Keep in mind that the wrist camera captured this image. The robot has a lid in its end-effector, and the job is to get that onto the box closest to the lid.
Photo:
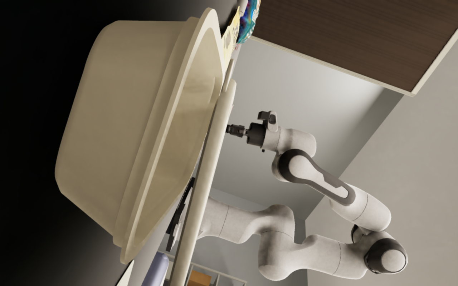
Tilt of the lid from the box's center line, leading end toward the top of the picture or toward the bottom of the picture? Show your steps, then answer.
Leading end at (205, 170)
10 mm back along its center line: (218, 174)
If it were straight, that would be at (218, 175)
The difference has a component of 1.1 px toward the top of the picture
At about 1.35 px/mm, that's 1.1 / 1.35 = 0.8 mm
Its rear end leans asin(0.8 / 10) = 5° that way, so its leading end points toward the bottom of the picture
So: down

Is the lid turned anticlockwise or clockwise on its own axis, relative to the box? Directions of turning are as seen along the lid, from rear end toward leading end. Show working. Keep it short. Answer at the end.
Across its leading end, its midline runs from (185, 249) to (227, 87)
Matched to the box, that would run from (184, 250) to (227, 87)
So it's rolled about 2° anticlockwise
So: anticlockwise
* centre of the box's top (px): (195, 134)
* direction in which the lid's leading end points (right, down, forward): [-0.97, -0.25, -0.02]
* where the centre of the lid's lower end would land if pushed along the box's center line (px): (185, 163)
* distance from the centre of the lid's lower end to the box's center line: 23.7 mm
